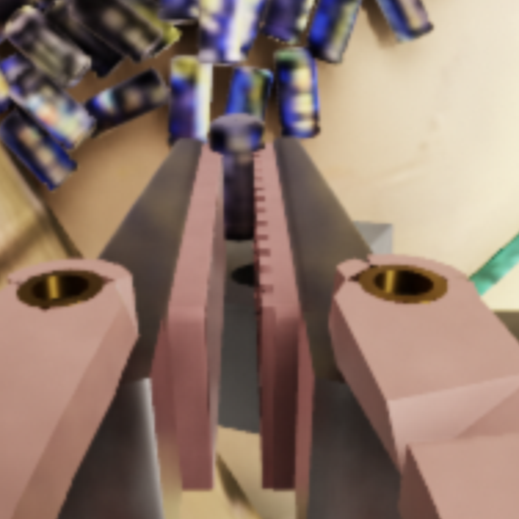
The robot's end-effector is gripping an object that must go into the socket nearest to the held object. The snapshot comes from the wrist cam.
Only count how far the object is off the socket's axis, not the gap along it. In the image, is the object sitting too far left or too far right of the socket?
Left

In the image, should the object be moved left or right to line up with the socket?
Right

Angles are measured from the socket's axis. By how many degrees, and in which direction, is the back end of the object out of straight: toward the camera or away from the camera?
10°, toward the camera

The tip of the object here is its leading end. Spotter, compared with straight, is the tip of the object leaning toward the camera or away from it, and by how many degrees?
Away from the camera, 10°

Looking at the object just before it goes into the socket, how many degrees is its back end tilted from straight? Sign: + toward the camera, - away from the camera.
+10°
